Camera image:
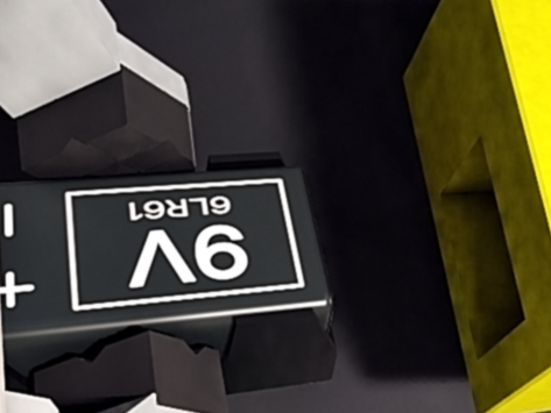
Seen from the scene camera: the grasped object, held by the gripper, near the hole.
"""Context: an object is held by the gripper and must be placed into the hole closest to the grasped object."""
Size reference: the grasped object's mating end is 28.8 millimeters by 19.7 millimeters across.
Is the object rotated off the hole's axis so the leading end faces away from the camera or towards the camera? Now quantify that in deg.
towards, 3.0 deg

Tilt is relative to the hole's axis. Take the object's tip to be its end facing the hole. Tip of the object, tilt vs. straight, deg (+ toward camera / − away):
3.0°

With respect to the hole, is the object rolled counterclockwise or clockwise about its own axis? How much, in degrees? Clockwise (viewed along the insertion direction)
counterclockwise, 13.4 deg

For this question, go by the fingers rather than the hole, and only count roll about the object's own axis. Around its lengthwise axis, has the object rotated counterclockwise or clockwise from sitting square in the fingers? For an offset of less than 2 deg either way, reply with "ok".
counterclockwise

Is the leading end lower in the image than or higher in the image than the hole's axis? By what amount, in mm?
lower, 0.4 mm
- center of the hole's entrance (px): (479,251)
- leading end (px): (320,267)
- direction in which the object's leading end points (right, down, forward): [0.93, -0.09, 0.35]
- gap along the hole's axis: 26.0 mm
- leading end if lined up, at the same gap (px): (320,264)
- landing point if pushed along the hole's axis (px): (480,253)
